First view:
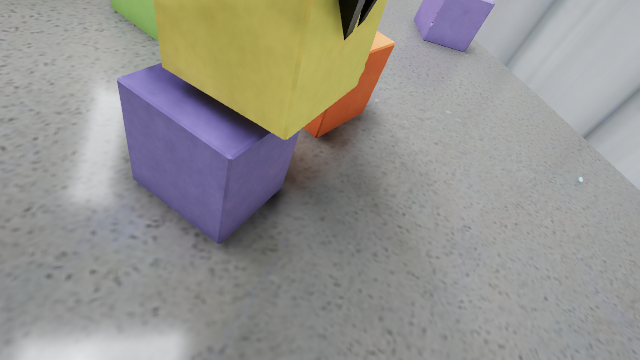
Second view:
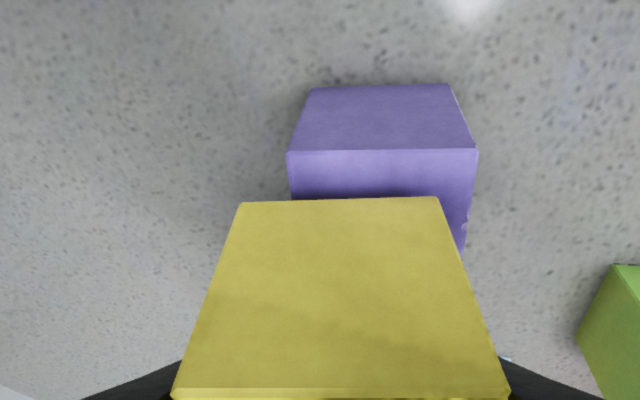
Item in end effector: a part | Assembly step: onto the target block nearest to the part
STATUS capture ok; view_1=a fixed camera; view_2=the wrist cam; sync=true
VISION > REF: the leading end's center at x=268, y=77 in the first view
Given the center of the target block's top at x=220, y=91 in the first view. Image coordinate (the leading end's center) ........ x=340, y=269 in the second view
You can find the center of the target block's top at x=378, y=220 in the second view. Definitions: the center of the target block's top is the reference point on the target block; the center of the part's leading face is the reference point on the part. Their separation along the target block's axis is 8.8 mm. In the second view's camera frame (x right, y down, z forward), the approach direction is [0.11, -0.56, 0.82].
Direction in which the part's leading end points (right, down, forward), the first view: [-0.21, 0.68, 0.71]
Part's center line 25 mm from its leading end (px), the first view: x=276, y=12
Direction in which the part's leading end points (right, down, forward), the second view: [0.04, -0.54, 0.84]

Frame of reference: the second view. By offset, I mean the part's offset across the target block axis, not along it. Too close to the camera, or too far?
Too far.
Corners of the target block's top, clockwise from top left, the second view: x=283, y=151, x=481, y=148, x=460, y=279, x=300, y=274
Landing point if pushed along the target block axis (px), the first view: x=264, y=95
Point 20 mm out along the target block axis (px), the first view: x=224, y=44
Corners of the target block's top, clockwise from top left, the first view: x=113, y=76, x=212, y=42, x=309, y=103, x=231, y=159
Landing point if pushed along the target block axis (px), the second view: x=342, y=250

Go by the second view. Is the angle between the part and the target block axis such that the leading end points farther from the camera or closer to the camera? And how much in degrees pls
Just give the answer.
Farther, 1°

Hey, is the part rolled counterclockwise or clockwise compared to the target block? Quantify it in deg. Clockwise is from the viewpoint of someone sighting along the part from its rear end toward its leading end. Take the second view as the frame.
Clockwise, 1°
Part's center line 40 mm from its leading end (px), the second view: x=341, y=384
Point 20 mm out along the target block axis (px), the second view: x=379, y=264
